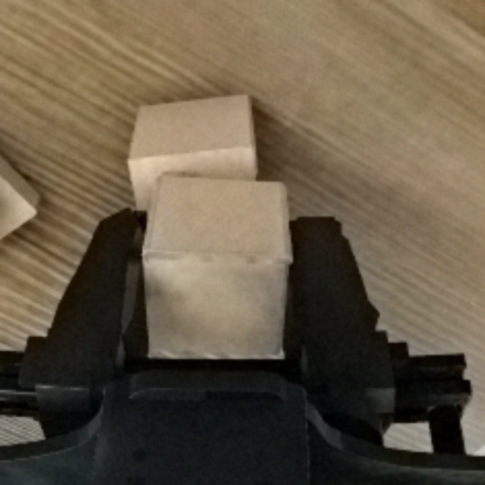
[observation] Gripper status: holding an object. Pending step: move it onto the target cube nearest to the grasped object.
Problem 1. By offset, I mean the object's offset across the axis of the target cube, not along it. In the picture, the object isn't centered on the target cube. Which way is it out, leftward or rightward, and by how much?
Rightward, 5 mm

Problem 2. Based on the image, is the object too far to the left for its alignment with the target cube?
No

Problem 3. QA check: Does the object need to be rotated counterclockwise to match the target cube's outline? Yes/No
Yes

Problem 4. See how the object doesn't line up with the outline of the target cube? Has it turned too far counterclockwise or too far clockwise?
clockwise

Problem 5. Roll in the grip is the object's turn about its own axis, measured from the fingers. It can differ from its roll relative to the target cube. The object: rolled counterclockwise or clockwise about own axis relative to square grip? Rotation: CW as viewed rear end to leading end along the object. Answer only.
clockwise

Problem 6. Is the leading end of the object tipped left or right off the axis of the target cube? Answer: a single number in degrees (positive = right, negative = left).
1

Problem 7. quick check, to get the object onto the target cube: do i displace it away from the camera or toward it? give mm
toward the camera, 6 mm

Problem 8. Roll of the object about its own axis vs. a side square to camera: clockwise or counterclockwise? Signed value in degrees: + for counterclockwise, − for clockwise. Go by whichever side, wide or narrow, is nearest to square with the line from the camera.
-2
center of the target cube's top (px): (197, 204)
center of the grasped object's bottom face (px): (218, 230)
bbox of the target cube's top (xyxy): [125, 145, 265, 256]
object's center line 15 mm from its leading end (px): (217, 269)
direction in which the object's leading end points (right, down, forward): [0.09, -0.48, 0.87]
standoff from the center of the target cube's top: 2 mm
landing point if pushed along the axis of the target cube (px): (218, 225)
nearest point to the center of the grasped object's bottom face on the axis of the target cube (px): (197, 208)
